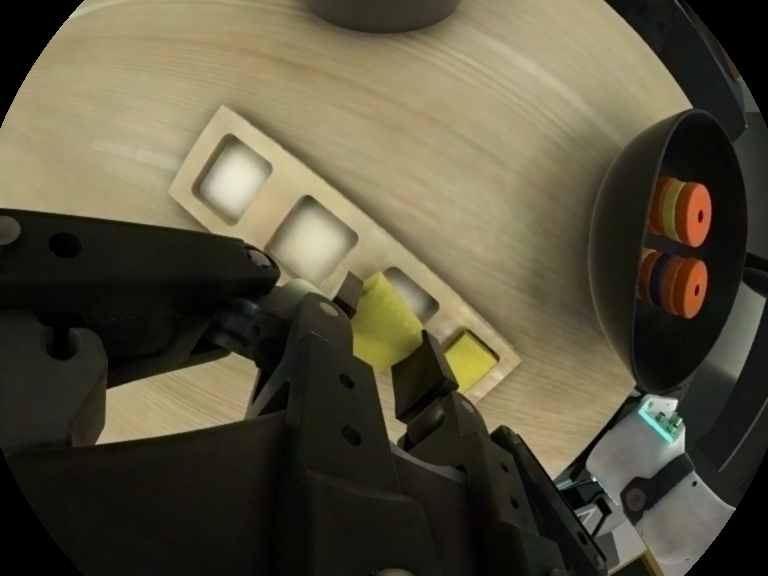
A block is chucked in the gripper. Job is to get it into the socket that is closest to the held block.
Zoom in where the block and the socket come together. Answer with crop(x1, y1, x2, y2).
crop(250, 170, 500, 420)
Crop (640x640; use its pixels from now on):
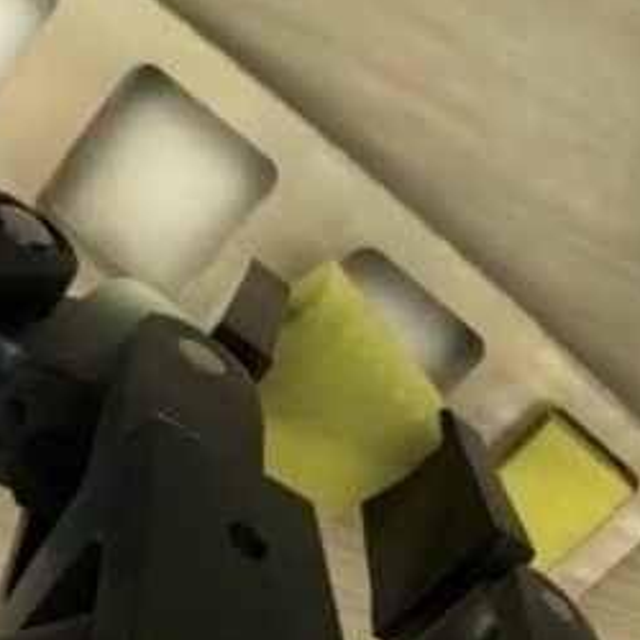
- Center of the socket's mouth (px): [367, 364]
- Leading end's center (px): [316, 377]
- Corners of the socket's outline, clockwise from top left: [363, 237], [494, 347], [369, 475], [238, 379]
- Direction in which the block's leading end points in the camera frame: [0.05, -0.36, 0.93]
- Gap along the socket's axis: 17 mm
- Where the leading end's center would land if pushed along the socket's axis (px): [315, 340]
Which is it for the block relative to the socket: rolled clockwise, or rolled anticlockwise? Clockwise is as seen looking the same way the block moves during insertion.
Clockwise
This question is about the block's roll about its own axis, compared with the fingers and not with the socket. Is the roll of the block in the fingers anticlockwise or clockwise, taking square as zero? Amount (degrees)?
Clockwise, 14°
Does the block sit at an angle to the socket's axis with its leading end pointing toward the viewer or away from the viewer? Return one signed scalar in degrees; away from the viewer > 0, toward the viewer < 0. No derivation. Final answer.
-2
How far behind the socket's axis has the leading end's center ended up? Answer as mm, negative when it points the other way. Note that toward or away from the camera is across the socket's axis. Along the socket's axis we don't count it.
-6
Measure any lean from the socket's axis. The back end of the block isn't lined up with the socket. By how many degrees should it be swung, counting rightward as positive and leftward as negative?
+6°
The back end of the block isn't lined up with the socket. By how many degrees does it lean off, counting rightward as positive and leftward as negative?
-6°
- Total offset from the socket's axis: 11 mm
